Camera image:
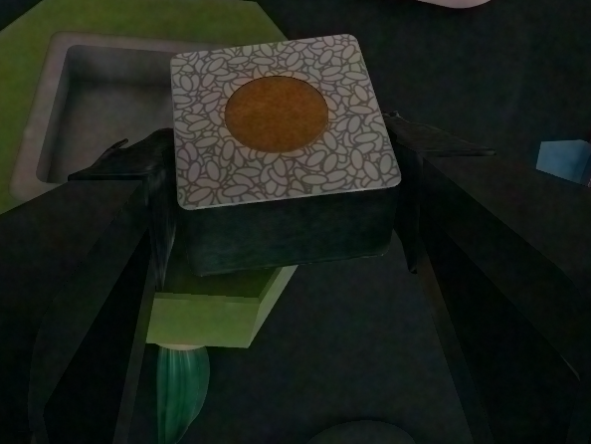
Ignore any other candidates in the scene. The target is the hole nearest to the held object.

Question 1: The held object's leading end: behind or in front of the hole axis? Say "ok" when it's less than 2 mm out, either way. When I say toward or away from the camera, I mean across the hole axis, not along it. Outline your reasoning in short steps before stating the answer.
Leading end at [277, 183], hole at [146, 114]
Gap along the axis ≈ 8.2 mm
Pushed straight in, it lands at [271, 207]
Its miss has a component of 76.6 px toward the viewer
Scale that way ≈ 3.69 px/mm
Offset = 76.6 / 3.69 = 20.8 mm
Answer: In front

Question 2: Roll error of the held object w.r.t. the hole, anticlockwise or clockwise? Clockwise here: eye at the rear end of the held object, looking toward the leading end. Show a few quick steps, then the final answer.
Across its leading end, its midline runs from [184, 194] to [368, 172]
Matched to the hole, that would run from [184, 186] to [370, 180]
So it's rolled about 7° anticlockwise
Answer: Anticlockwise

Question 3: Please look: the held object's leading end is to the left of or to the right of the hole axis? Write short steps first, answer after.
Leading end at [277, 183], hole at [146, 114]
Gap along the axis ≈ 8.2 mm
Pushed straight in, it lands at [271, 207]
Its miss has a component of 136.6 px to the right
Scale that way ≈ 4.68 px/mm
Offset = 136.6 / 4.68 = 29.2 mm
Answer: Right

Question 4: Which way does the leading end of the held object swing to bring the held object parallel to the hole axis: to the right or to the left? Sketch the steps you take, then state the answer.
Leading end at [277, 183]
20 mm back along its center line: [275, 115]
If it were straight, that would be at [294, 116]
The difference has a component of 18.5 px to the left
At about 5.57 px/mm, that's 18.5 / 5.57 = 3.3 mm
Its rear end leans asin(3.3 / 20) = 9° that way, so its leading end points to the right
Answer: Left

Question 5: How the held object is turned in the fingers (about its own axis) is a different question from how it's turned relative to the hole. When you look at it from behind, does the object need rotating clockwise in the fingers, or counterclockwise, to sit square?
clockwise

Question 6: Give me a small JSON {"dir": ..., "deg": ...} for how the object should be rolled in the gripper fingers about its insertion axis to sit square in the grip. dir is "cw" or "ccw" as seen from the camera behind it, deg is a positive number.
{"dir": "cw", "deg": 5}

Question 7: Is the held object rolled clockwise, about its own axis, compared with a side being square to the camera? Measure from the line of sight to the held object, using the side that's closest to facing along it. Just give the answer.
No
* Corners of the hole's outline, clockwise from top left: [68, 42], [238, 57], [236, 197], [32, 183]
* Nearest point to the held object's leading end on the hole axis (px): [147, 88]
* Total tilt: 10°
